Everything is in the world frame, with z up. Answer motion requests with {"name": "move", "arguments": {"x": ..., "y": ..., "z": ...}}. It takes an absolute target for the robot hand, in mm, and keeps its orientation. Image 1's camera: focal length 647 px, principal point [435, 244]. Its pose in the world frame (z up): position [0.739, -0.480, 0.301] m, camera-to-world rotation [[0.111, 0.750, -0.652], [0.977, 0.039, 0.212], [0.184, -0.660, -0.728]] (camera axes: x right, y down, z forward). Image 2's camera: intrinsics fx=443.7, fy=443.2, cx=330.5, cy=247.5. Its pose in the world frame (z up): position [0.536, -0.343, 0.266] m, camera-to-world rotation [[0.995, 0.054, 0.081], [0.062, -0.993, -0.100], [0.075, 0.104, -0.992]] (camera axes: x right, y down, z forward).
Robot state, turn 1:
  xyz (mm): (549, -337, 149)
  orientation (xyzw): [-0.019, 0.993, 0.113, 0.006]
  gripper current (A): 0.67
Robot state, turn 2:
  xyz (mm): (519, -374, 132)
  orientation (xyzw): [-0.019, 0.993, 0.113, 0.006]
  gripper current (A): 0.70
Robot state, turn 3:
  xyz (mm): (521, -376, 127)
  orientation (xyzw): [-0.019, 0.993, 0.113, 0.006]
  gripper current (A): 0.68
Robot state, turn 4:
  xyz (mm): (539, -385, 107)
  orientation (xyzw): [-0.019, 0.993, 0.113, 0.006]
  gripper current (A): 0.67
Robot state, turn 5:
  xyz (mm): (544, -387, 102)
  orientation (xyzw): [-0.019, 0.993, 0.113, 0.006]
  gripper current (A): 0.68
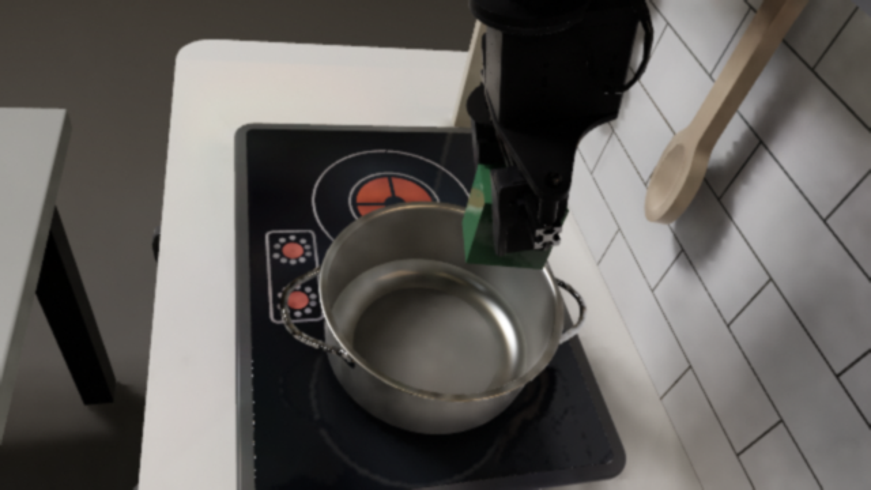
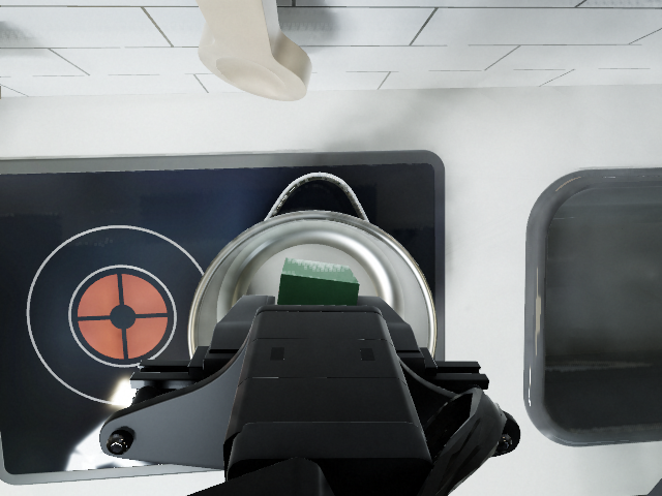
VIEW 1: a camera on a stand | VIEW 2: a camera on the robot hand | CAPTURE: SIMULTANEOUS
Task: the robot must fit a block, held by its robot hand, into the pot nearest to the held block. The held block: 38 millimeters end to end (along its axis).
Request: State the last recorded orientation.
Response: [-0.019, 0.993, 0.113, 0.006]
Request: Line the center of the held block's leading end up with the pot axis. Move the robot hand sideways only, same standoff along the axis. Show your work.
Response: Now at (544, -387, 102)
Move by (4, -22, 0)
x: 544 + 4 = 548
y: -387 - 22 = -409
z: 102 + 0 = 102
So: {"name": "move", "arguments": {"x": 548, "y": -409, "z": 102}}
